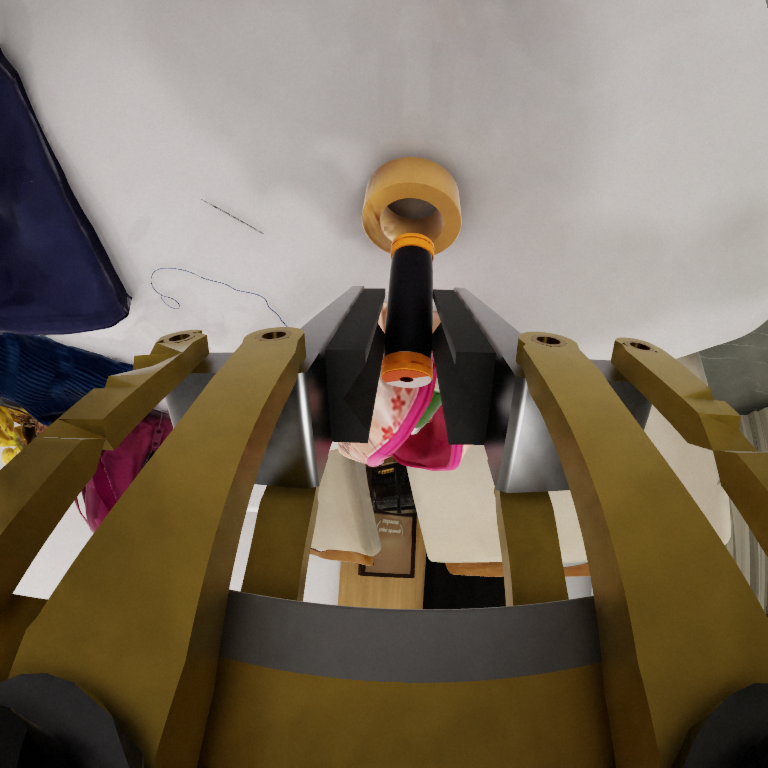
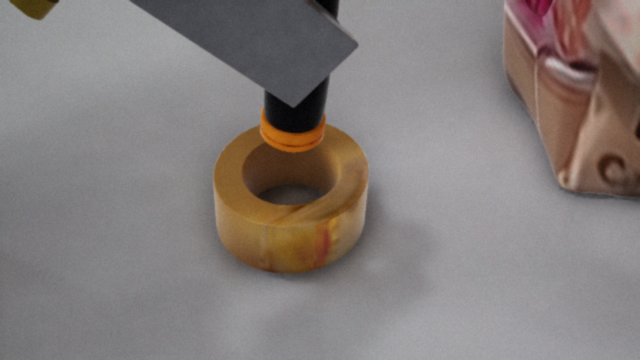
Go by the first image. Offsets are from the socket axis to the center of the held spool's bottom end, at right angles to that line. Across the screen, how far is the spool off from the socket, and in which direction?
1 mm to the right
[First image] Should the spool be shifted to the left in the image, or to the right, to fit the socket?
It should be shifted to the left.
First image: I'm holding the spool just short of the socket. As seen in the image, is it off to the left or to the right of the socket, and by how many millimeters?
To the right, 1 mm
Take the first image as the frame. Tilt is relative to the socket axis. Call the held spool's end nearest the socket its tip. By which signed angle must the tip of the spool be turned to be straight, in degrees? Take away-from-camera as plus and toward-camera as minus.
+4.6°
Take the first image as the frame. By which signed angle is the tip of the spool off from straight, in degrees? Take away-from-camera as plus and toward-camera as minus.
-4.6°
